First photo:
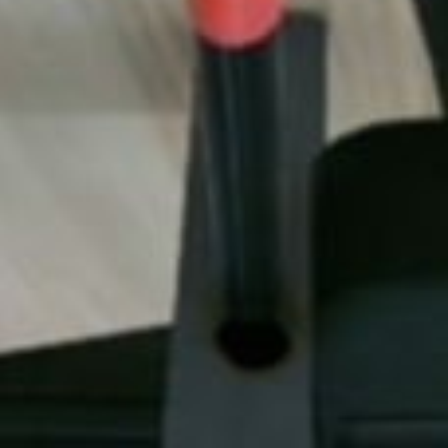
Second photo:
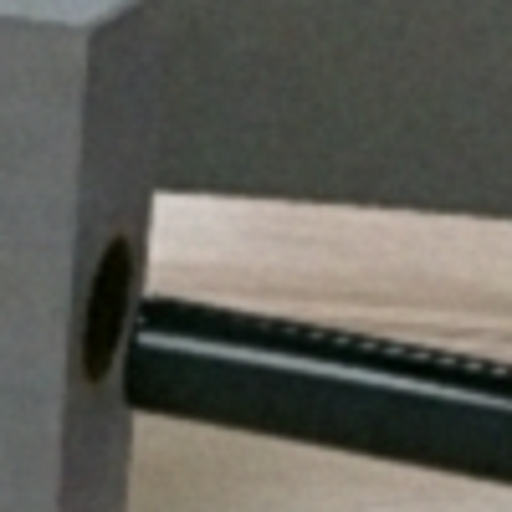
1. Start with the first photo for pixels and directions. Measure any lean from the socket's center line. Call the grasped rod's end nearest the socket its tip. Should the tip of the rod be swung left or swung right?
It should be swung left.

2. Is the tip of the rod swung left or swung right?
It's swung right.

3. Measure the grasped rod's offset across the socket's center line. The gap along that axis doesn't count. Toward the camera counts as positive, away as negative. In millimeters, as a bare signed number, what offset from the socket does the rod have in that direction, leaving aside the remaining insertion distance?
-3.7

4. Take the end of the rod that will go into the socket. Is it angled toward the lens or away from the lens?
Toward the lens

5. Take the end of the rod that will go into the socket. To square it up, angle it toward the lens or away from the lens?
Away from the lens

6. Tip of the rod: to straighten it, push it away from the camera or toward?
Away
